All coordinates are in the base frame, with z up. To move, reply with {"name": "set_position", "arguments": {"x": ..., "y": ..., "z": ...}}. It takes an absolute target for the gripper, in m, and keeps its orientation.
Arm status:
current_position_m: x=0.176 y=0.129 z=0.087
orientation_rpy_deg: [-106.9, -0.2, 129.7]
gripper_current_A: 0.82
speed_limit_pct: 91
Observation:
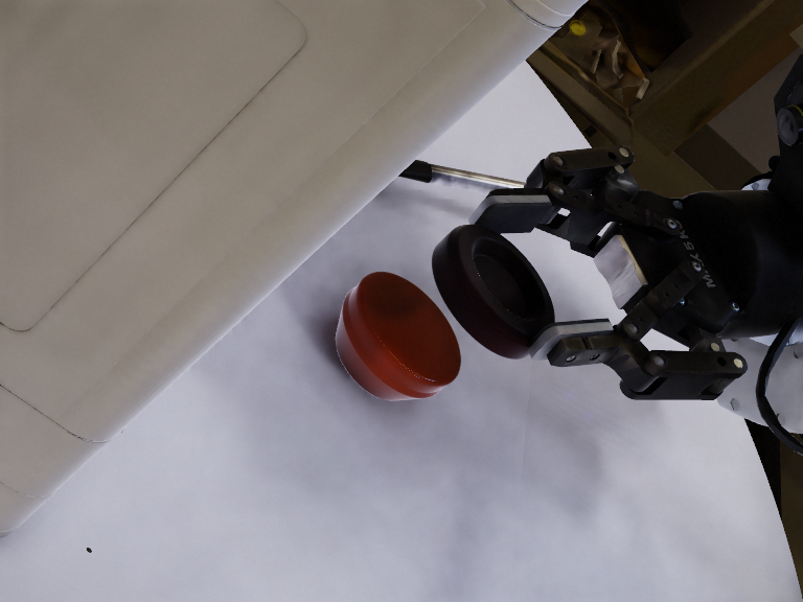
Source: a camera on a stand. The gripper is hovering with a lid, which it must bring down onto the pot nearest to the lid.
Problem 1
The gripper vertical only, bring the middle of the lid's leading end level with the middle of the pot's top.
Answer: {"name": "set_position", "arguments": {"x": 0.176, "y": 0.129, "z": 0.046}}

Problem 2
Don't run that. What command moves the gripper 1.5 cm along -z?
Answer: {"name": "set_position", "arguments": {"x": 0.176, "y": 0.129, "z": 0.072}}
